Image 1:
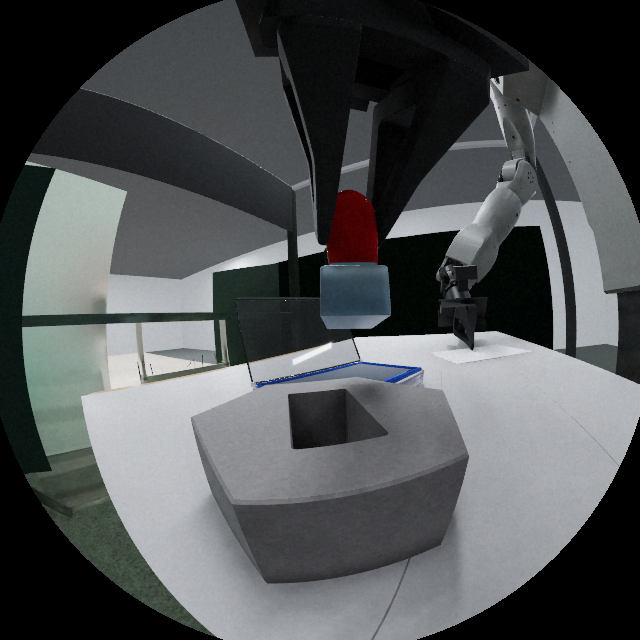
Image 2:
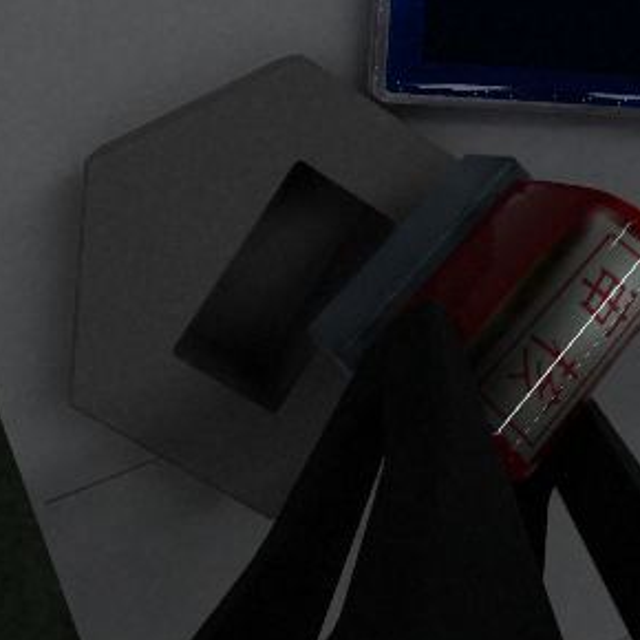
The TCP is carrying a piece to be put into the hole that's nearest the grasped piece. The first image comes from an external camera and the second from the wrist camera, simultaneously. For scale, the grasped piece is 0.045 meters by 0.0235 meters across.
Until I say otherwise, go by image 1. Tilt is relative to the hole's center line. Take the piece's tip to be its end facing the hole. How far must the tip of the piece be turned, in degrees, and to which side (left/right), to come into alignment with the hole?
3 degrees, right
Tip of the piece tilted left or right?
Left
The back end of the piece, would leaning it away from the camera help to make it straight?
No
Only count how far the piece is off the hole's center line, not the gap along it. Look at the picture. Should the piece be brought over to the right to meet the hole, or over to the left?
left
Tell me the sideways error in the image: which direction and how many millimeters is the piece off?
Right, 11.4 mm
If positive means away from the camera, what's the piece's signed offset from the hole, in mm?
+21.4 mm
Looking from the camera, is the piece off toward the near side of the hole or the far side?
Far side
